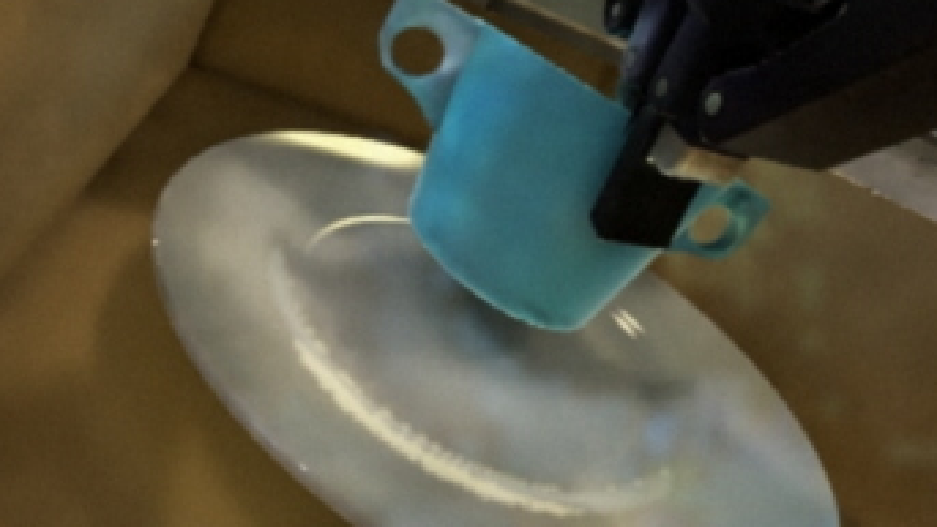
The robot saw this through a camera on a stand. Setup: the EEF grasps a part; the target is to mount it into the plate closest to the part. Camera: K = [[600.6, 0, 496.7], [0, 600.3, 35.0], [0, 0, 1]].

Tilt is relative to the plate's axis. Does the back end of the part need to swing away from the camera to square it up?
No

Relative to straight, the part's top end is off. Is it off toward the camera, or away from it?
away

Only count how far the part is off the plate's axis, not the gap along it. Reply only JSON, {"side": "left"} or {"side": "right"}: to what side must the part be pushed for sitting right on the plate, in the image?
{"side": "right"}

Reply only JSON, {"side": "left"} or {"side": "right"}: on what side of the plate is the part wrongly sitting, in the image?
{"side": "left"}

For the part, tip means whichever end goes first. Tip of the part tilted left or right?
Left
